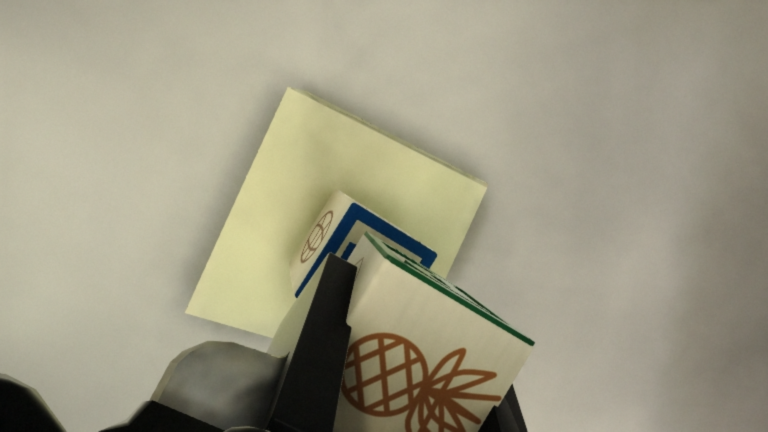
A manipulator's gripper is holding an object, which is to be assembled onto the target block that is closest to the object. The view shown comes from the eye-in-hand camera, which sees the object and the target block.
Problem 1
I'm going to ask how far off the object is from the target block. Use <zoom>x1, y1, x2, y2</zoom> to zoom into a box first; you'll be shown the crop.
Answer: <zoom>180, 42, 570, 432</zoom>
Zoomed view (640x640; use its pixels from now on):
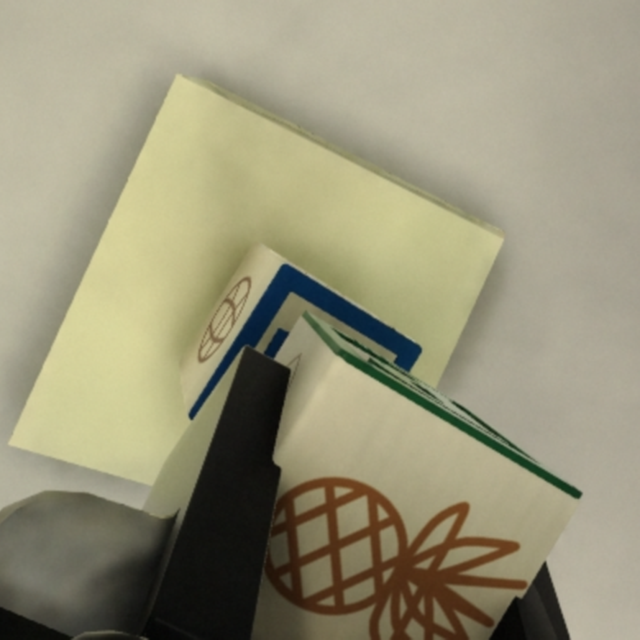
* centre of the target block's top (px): [311, 382]
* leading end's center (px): [337, 452]
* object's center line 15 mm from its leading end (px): [358, 496]
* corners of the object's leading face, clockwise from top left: [303, 309], [476, 413], [369, 588], [189, 494]
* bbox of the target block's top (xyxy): [185, 260, 425, 492]
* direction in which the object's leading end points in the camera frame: [-0.16, -0.09, 0.98]
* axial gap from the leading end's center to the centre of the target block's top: 19 mm
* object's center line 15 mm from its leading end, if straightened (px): [372, 506]
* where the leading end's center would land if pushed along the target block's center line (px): [306, 405]
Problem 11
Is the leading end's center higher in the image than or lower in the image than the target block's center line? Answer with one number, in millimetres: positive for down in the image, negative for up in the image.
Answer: +4
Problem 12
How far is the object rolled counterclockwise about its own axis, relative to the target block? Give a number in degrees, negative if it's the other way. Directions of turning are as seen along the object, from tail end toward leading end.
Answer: 0
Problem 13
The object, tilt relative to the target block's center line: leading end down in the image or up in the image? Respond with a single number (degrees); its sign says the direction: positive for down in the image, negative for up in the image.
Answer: +6
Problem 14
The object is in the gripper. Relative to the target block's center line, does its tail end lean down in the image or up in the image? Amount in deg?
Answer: up, 6 degrees
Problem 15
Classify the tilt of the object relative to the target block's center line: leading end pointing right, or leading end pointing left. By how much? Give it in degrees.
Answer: right, 6 degrees
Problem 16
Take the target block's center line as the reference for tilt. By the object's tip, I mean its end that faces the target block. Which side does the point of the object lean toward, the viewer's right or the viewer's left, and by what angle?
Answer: The viewer's right, 6°
